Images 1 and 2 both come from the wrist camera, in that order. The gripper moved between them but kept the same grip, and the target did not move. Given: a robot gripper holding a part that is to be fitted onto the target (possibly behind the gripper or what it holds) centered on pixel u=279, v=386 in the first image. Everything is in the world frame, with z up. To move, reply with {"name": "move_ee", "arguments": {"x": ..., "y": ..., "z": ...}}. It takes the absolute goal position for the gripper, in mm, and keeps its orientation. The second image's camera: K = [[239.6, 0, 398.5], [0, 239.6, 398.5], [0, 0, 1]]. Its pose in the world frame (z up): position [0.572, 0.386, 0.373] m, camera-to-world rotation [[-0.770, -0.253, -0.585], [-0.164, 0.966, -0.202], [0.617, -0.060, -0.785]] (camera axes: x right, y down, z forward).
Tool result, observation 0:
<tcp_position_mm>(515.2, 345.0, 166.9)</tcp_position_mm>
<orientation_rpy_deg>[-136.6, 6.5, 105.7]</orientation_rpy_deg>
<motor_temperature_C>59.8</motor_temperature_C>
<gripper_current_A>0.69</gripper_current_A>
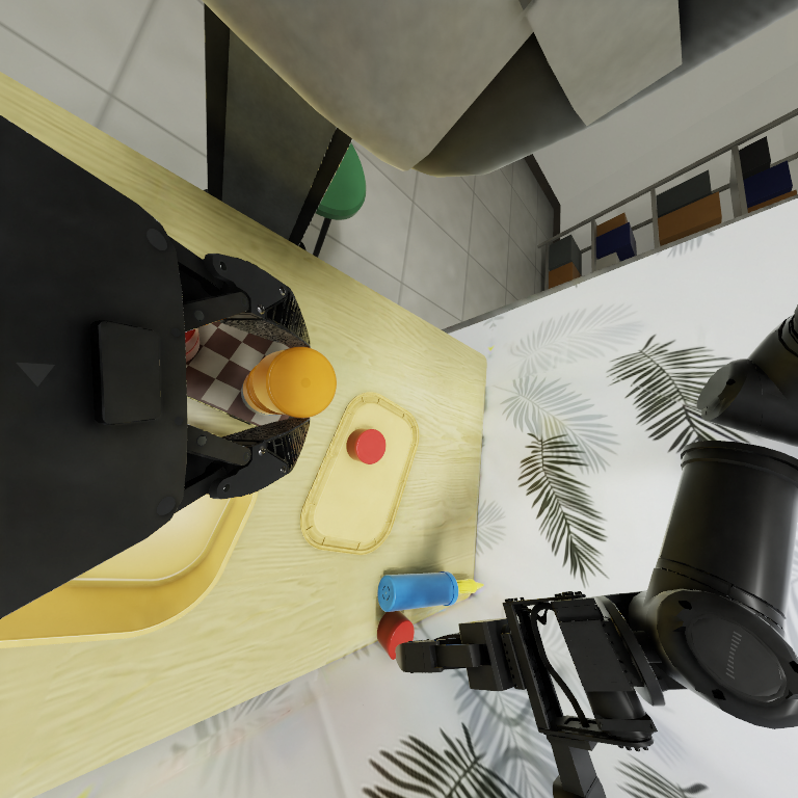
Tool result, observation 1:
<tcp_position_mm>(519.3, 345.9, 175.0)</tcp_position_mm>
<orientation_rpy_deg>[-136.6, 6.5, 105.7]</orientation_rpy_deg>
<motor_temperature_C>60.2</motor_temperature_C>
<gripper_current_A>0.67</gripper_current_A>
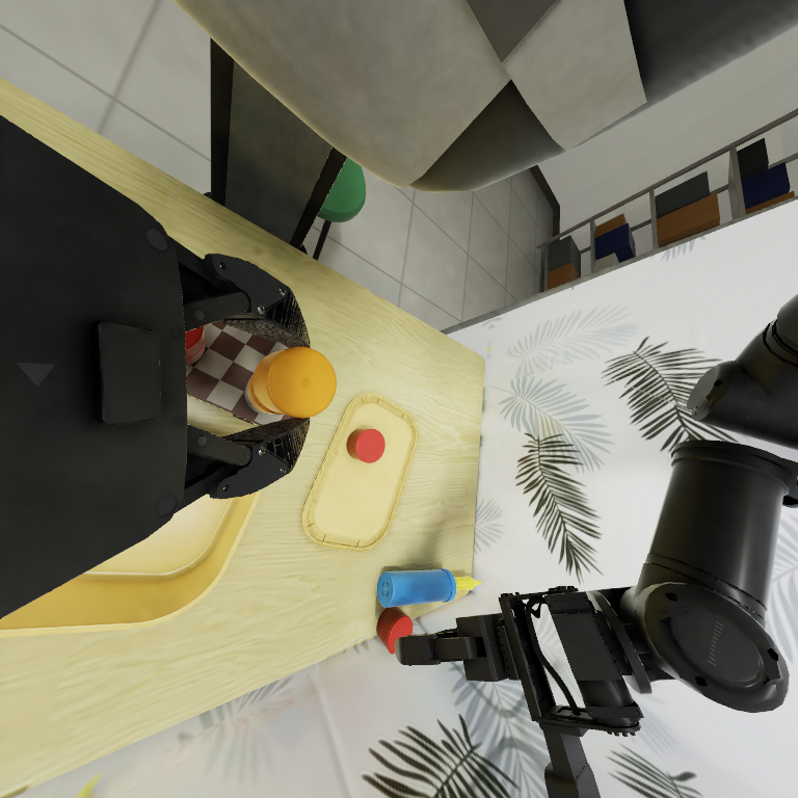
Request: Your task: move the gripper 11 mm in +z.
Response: {"name": "move_ee", "arguments": {"x": 519.3, "y": 345.9, "z": 186.0}}
